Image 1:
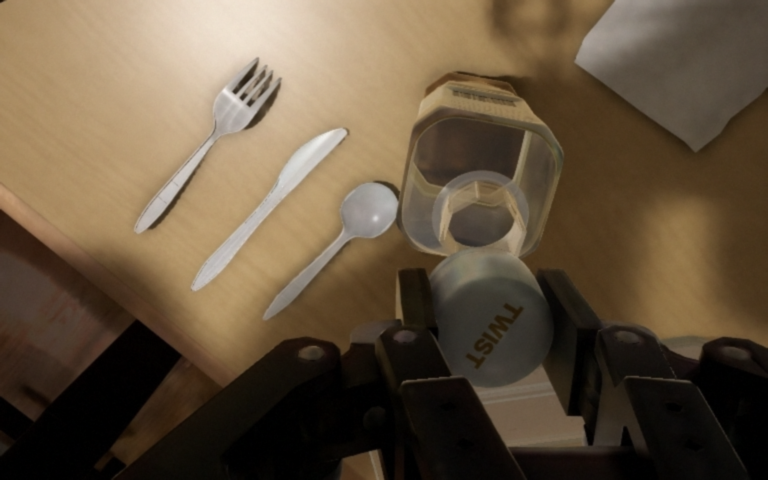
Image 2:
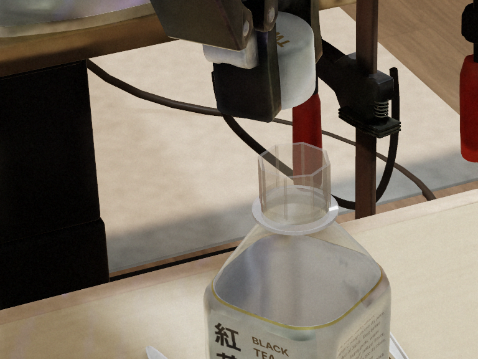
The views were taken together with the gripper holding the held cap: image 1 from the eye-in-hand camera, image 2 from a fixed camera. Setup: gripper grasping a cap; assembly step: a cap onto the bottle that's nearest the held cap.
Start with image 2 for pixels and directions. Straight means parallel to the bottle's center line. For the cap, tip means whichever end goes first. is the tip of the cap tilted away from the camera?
yes
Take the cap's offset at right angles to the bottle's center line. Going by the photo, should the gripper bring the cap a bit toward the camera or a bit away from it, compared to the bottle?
A bit toward the camera, 5.3 mm.
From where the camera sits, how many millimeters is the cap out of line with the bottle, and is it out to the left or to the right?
7.3 mm, to the left
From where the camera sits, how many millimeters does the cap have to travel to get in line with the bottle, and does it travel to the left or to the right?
7.3 mm, to the right
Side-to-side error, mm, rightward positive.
-7.3 mm
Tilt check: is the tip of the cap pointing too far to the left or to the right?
left
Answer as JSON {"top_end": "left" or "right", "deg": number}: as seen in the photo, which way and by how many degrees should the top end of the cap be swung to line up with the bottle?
{"top_end": "left", "deg": 2}
